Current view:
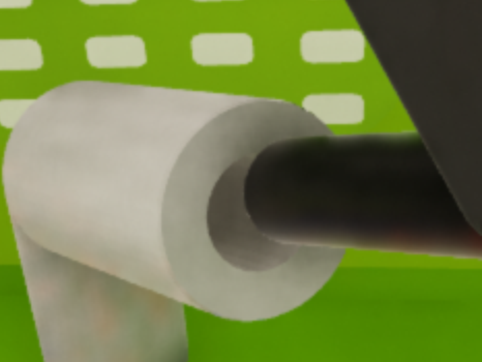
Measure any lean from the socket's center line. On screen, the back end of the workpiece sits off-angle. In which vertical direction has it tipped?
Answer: Up

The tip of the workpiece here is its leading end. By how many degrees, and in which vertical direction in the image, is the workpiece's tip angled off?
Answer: 5.1° down

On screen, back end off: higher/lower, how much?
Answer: Higher, 5.1°

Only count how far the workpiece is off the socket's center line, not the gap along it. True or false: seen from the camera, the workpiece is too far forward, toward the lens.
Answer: True

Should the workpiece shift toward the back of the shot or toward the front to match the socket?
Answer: Toward the back

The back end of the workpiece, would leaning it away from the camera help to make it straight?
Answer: Yes

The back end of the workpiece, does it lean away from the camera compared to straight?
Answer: No

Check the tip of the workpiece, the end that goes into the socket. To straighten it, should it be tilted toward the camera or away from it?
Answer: Toward the camera

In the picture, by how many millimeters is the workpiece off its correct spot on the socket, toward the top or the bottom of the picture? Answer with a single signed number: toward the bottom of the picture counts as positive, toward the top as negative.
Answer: -2.4 mm

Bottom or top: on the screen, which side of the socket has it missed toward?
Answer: top
